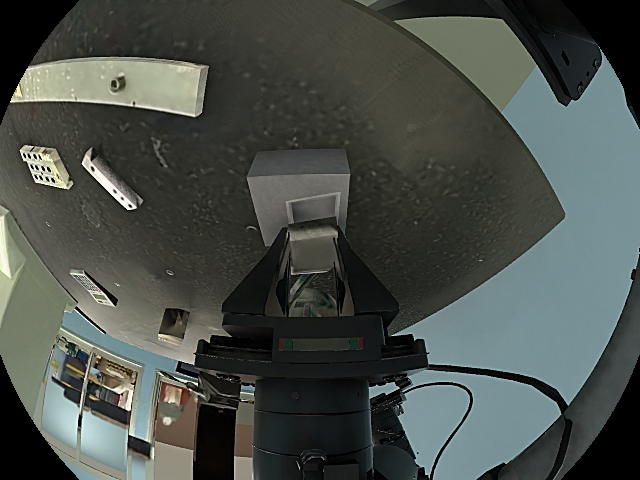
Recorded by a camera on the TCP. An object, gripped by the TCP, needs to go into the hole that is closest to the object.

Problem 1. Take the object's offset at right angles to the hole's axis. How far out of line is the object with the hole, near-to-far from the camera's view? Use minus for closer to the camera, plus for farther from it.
+2.2 mm
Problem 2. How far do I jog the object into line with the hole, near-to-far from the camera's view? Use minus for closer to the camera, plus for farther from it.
-2.2 mm
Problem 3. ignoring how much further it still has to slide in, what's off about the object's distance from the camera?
it's too far
